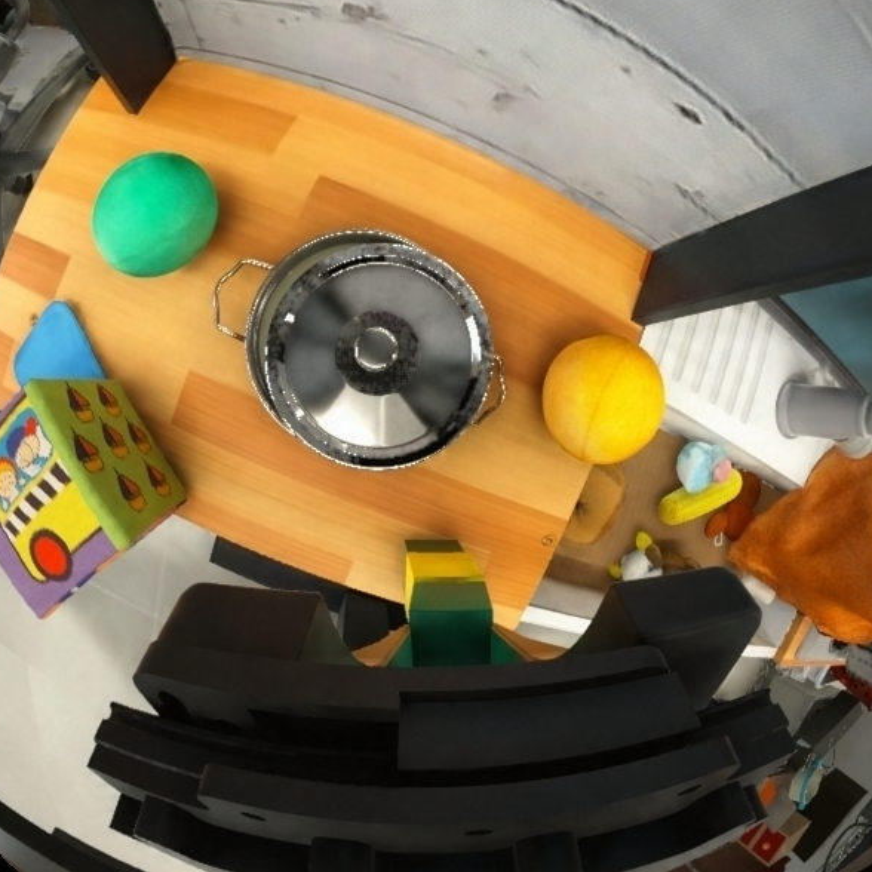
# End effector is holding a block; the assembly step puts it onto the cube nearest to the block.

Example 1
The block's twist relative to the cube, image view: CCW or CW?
CCW
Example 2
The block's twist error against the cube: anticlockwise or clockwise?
The twist error is anticlockwise.
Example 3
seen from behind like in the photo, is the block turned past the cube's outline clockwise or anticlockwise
anticlockwise
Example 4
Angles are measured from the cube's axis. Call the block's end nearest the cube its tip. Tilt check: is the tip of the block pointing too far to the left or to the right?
right
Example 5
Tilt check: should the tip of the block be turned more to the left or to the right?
left
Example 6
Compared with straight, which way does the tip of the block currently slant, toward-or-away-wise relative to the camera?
Away from the camera
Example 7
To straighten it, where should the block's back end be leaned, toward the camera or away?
It should be leaned away from the camera.
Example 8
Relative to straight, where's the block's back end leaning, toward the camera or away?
It's leaning toward the camera.
